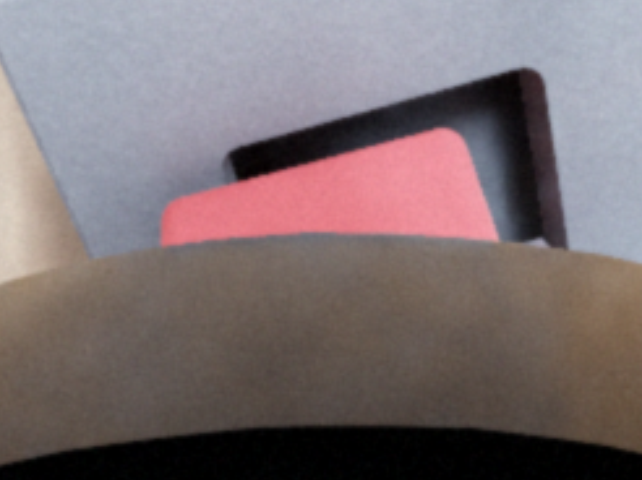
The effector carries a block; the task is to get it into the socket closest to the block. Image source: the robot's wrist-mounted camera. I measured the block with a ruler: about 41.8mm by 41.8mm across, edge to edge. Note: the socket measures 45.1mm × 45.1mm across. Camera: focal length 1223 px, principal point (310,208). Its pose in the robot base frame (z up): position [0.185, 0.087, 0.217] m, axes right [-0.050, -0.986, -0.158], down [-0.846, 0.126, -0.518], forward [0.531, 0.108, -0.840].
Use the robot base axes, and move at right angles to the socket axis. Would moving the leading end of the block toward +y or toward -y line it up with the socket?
-y

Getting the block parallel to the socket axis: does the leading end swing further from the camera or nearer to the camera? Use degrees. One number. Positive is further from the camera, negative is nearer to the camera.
-1

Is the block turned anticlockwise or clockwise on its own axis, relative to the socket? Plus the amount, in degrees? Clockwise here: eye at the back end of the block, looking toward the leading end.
anticlockwise, 1 deg

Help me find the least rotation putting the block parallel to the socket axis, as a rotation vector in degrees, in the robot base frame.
[1, -1, 3]

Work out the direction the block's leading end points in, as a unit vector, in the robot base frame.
[0.92, 0.10, -0.37]

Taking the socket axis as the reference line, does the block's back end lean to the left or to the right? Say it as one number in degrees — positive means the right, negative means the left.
-3

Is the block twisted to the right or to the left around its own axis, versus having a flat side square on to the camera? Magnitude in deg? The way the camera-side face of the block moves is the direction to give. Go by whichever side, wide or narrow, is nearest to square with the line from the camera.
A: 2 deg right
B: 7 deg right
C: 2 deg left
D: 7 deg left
D
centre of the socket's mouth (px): (409,236)
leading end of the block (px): (342,272)
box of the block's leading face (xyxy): [160, 118, 504, 404]
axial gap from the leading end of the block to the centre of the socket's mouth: 2.7 mm
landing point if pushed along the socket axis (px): (339,260)
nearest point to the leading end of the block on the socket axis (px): (413,247)
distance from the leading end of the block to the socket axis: 10.6 mm
